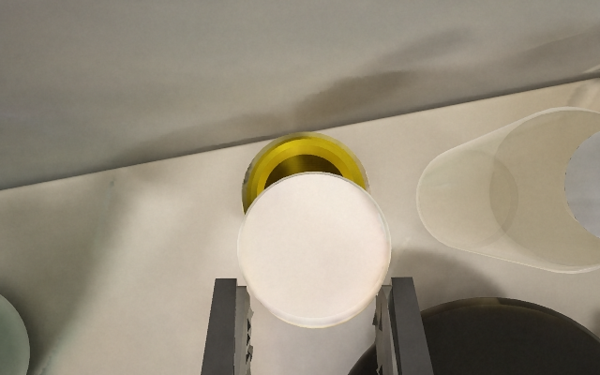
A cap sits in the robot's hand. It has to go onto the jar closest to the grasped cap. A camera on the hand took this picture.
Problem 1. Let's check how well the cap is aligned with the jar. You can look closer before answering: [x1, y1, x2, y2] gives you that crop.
[180, 35, 520, 375]
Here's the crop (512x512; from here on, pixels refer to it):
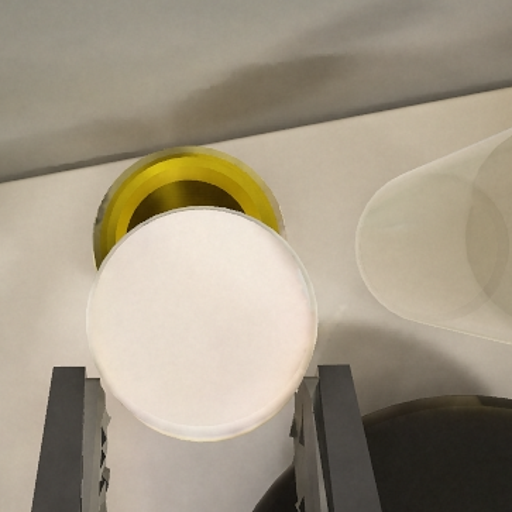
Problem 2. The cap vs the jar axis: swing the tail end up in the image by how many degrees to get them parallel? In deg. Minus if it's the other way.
-13.6
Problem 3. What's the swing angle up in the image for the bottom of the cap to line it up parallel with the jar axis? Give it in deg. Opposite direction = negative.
13.6
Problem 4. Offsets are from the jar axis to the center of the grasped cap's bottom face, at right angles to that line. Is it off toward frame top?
No
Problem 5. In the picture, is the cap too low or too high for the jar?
It's too low in the picture.
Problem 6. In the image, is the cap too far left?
No
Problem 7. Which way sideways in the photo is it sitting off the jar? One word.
right
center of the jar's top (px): [189, 239]
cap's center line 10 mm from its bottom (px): [201, 319]
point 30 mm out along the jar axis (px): [191, 232]
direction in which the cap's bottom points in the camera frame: [0.05, 0.27, 0.96]
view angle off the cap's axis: 9.6°
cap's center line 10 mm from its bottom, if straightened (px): [205, 337]
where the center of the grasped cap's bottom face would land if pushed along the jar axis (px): [202, 328]
